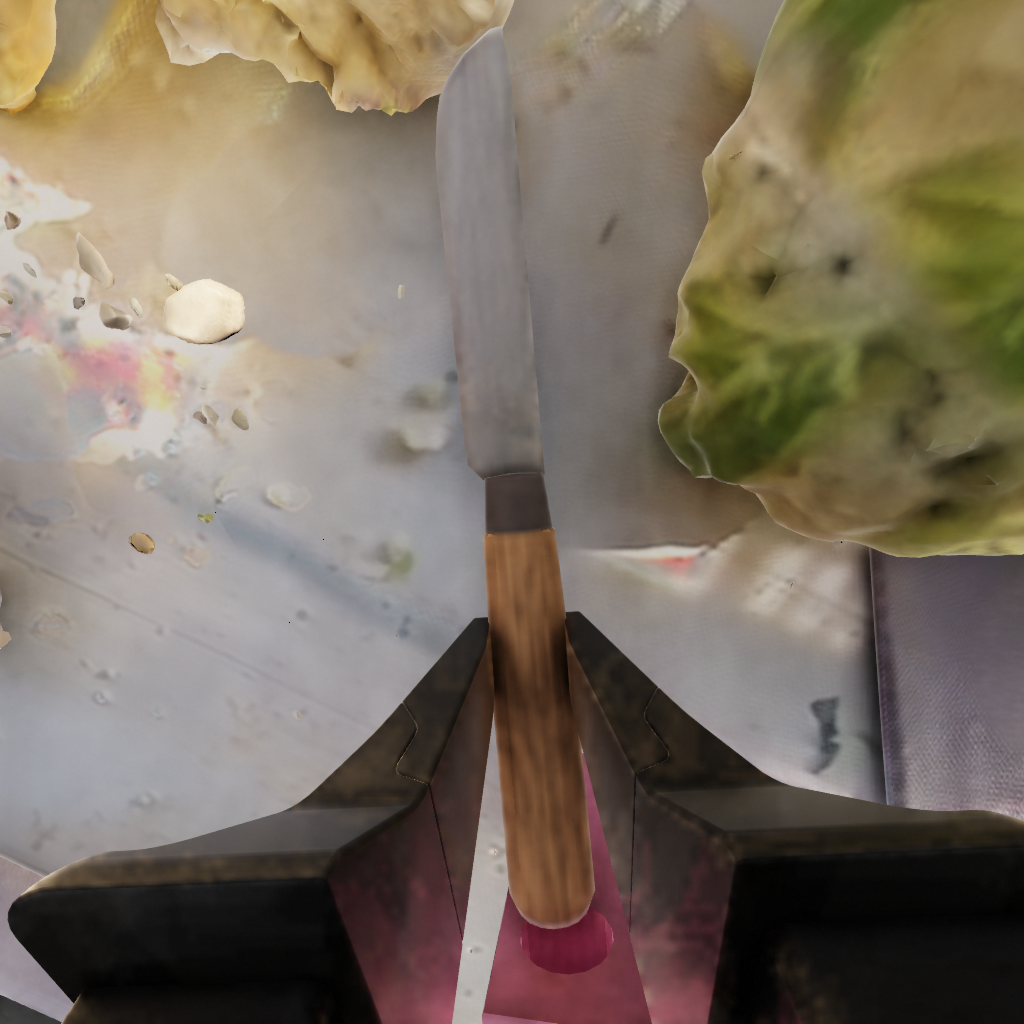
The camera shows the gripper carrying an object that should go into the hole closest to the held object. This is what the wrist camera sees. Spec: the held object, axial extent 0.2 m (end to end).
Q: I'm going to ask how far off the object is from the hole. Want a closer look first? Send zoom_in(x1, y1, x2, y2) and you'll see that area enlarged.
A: zoom_in(410, 584, 850, 1024)
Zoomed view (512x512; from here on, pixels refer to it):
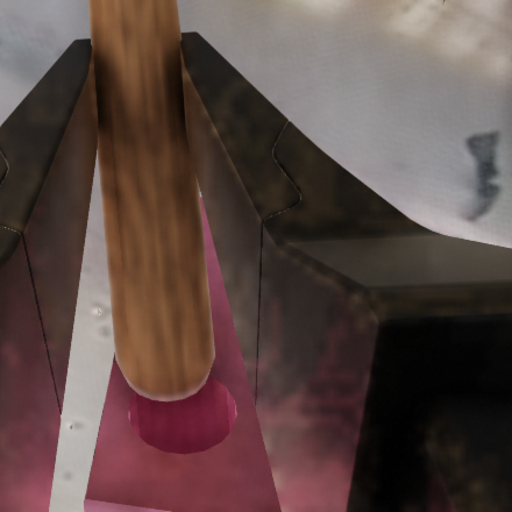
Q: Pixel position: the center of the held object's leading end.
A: [167, 373]
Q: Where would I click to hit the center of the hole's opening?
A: [181, 408]
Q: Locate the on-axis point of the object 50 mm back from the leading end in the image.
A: [146, 156]
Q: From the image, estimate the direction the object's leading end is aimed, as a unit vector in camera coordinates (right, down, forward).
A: [0.10, 0.99, 0.10]
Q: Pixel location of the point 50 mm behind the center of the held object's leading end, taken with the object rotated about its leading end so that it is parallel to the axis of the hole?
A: [147, 153]
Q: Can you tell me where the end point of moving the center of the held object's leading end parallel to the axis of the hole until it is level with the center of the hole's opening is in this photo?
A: [168, 386]
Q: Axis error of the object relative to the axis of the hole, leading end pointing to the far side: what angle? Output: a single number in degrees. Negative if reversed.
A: 1
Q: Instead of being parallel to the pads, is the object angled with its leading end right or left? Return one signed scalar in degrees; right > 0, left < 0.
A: 1
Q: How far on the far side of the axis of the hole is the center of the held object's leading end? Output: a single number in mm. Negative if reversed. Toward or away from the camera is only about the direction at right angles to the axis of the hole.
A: 4.9
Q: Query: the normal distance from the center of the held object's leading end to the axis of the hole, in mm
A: 5.5 mm
